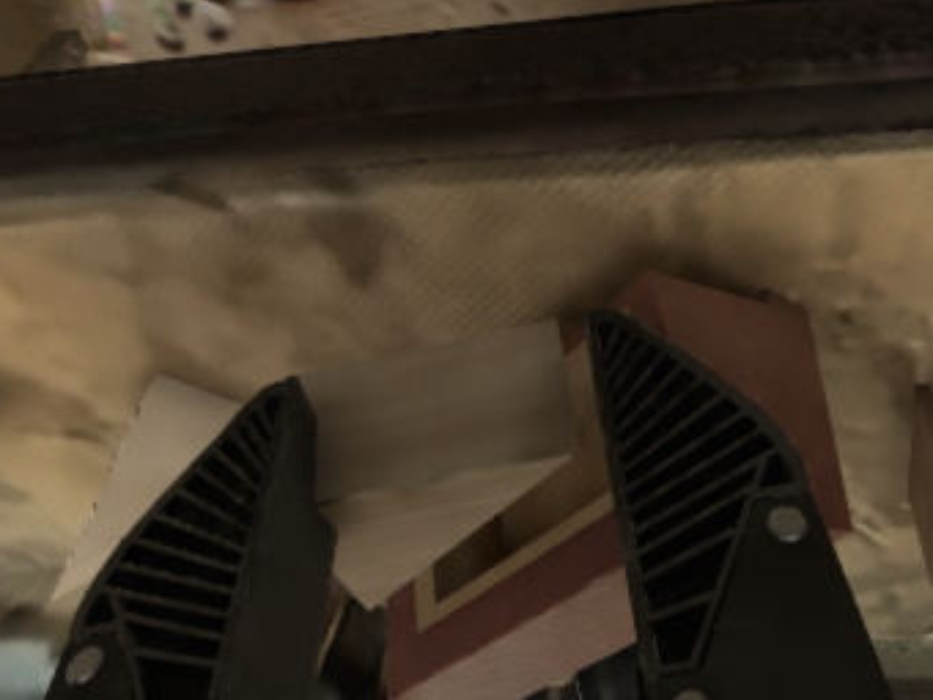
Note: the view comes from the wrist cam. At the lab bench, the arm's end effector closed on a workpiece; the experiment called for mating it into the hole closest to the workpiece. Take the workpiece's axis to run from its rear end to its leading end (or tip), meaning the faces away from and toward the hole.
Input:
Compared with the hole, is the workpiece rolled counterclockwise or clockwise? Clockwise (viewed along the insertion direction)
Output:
Counterclockwise

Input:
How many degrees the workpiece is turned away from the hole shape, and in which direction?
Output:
1.8° counterclockwise

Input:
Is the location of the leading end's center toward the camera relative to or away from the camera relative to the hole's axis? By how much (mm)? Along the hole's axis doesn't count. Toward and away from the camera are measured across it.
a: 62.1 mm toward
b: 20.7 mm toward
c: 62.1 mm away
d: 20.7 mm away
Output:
b

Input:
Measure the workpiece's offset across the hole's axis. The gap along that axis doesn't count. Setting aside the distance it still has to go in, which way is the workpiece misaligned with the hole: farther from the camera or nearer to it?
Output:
Nearer

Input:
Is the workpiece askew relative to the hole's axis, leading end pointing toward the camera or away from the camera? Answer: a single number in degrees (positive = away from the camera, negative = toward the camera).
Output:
-0.4

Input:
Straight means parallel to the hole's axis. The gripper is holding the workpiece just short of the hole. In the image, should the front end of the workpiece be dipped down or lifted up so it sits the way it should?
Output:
up

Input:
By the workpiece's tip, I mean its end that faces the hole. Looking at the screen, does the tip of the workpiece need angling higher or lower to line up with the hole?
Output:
Higher

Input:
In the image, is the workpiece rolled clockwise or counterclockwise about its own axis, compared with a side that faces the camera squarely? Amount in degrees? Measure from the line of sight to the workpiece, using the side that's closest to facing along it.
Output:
28.3° counterclockwise

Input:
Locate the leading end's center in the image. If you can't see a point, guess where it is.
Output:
(457, 473)

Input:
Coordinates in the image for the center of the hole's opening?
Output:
(516, 479)

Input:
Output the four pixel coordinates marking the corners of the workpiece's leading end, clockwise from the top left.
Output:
(367, 489), (556, 318), (580, 451), (368, 612)

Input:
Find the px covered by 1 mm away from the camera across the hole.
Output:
2.6

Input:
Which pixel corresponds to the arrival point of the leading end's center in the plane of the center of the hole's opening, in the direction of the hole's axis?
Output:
(573, 488)
